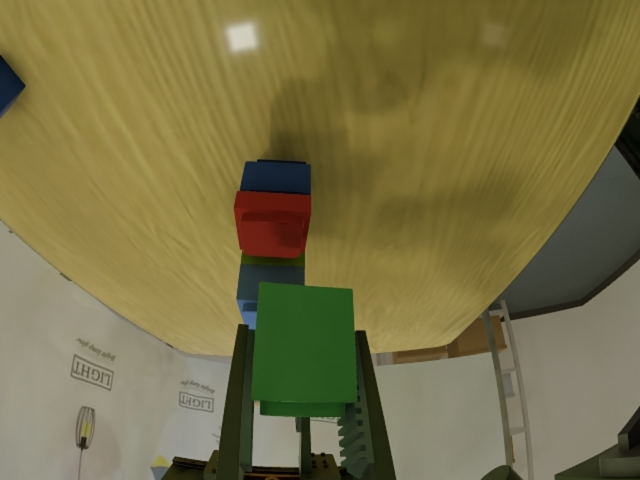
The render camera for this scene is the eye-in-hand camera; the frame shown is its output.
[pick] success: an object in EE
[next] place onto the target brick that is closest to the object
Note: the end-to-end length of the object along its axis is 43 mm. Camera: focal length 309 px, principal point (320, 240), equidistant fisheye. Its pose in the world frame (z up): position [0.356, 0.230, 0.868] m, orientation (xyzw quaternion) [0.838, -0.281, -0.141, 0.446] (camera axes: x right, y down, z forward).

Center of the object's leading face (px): (301, 302)
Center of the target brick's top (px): (271, 241)
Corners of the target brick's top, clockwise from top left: (237, 220), (304, 224), (299, 259), (243, 255)
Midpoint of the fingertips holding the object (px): (299, 346)
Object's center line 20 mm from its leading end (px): (300, 353)
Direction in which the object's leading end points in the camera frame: [0.00, -0.84, 0.54]
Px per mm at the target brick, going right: 2.3
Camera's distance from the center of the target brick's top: 13.5 cm
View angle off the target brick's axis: 56°
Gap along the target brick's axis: 0.0289 m
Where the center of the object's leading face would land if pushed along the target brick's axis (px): (302, 239)
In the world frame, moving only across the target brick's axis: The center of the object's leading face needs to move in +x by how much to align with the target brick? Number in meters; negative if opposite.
-0.0118
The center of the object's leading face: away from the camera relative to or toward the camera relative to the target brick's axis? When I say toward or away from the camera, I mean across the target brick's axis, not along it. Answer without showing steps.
Toward
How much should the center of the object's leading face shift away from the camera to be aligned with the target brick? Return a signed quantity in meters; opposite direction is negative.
0.0029
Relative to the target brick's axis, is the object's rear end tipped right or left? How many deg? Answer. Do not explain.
1° left
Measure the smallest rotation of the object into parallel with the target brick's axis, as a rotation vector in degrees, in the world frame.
[-1, 2, 0]
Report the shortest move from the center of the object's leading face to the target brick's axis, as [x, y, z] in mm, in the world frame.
[-11.8, 7.2, 0.0]
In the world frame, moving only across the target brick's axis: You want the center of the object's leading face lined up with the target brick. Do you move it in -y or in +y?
+y
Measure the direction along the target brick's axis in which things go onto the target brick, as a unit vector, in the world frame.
[0.00, 0.00, -1.00]
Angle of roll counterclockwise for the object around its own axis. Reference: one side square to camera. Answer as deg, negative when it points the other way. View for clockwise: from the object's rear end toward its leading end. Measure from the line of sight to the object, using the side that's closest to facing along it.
-6
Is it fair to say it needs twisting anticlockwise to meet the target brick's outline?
Yes
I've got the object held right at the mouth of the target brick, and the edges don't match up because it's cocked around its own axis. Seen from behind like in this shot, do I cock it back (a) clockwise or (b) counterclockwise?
b
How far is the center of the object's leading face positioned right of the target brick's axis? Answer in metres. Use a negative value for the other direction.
0.0135
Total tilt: 2°
